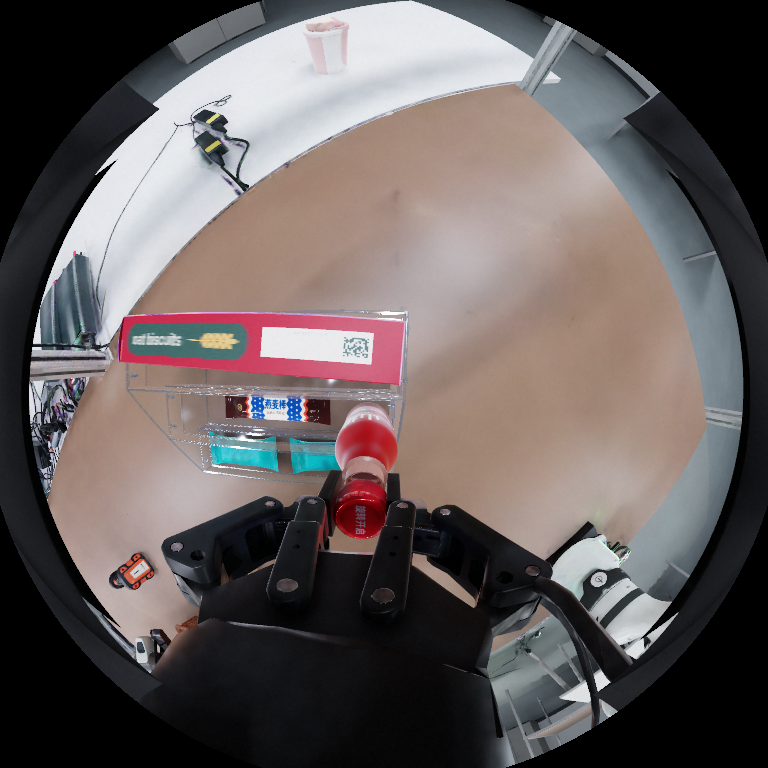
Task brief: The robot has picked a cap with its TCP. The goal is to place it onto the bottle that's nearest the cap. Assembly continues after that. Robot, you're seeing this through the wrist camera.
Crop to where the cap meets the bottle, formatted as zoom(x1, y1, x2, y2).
zoom(310, 440, 410, 540)
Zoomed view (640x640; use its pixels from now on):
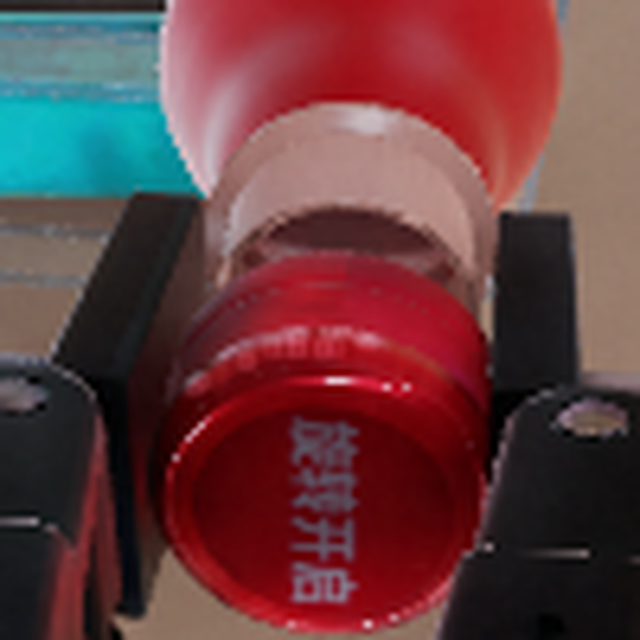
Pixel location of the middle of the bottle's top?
(344, 321)
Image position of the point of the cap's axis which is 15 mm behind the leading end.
(326, 484)
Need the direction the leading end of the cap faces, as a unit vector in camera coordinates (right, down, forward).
[-0.01, -0.12, 0.99]
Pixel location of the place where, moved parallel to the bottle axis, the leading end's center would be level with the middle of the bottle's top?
(340, 364)
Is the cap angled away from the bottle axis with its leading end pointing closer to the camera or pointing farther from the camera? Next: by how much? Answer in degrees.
closer, 3°
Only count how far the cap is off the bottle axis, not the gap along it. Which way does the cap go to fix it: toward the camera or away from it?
Toward the camera, 4.4 mm.
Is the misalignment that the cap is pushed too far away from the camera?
Yes
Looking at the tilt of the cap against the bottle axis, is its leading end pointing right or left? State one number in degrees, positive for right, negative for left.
1
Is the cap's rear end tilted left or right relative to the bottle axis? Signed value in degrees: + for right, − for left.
-1
